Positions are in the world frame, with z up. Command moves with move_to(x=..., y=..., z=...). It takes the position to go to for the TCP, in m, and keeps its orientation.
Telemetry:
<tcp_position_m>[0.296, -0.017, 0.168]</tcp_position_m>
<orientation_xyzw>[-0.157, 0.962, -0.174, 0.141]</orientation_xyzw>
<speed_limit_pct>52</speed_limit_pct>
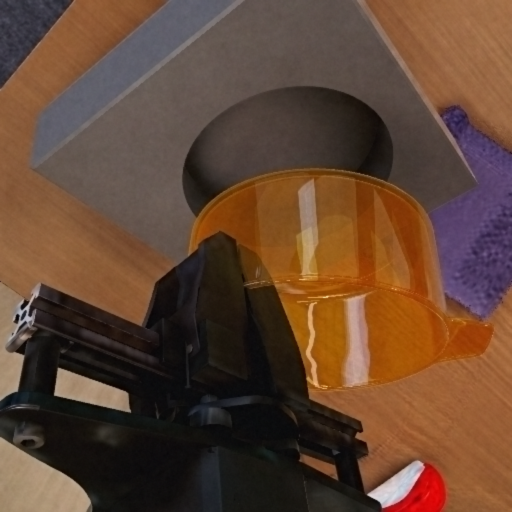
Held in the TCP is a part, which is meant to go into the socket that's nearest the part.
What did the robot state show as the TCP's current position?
[0.296, -0.017, 0.168]
